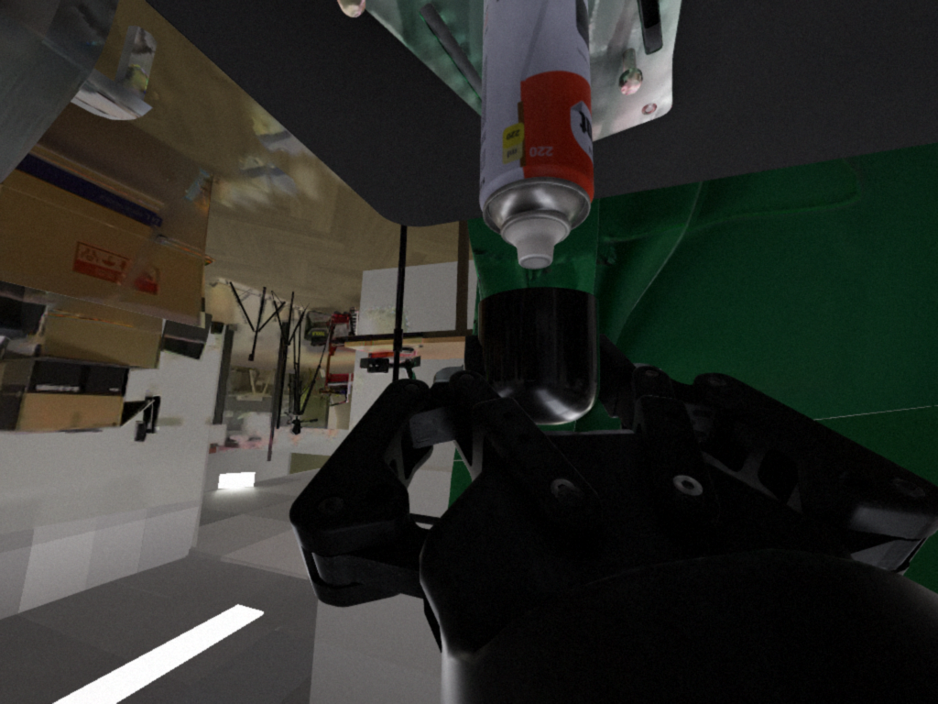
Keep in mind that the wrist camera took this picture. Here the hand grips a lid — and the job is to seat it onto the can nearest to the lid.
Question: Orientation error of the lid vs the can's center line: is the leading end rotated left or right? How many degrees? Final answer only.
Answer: Left, 0.2°
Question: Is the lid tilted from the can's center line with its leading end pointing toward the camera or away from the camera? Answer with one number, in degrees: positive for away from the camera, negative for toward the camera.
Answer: -0.4
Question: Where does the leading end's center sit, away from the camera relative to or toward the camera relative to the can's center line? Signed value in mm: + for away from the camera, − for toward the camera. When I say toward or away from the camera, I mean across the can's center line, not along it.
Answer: +1.5
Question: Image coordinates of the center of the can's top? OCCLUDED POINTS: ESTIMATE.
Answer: (535, 263)
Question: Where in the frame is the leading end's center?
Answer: (536, 306)
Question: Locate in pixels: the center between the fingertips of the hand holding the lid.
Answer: (531, 349)
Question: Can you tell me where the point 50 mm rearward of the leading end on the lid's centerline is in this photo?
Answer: (537, 417)
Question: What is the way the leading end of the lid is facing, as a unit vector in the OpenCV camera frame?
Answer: [0.02, -0.99, 0.15]
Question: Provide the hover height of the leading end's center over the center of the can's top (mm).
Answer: 20.0 mm
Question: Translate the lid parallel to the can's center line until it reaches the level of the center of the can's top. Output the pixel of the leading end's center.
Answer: (536, 264)
